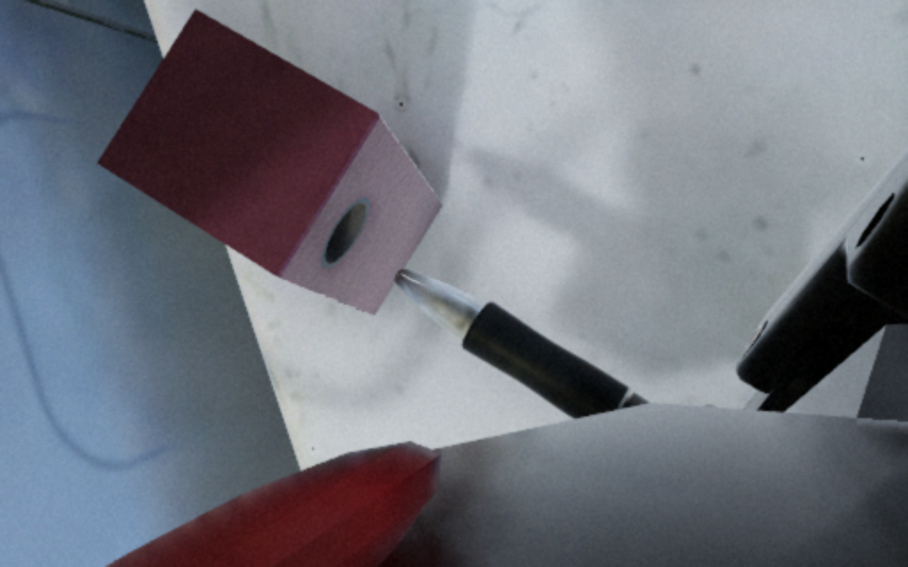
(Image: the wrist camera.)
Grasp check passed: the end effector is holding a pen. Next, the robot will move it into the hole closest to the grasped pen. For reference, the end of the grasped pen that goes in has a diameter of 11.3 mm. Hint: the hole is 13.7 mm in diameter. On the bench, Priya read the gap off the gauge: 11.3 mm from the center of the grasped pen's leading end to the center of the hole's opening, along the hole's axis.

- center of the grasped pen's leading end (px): (397, 274)
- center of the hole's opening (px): (345, 233)
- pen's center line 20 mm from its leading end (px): (480, 325)
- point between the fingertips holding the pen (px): (723, 472)
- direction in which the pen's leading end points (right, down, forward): [-0.84, -0.52, 0.18]
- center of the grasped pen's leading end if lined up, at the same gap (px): (393, 262)
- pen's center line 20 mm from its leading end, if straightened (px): (480, 325)
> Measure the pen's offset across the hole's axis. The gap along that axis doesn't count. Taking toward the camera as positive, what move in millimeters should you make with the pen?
8.0 mm
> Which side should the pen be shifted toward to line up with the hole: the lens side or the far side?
the lens side
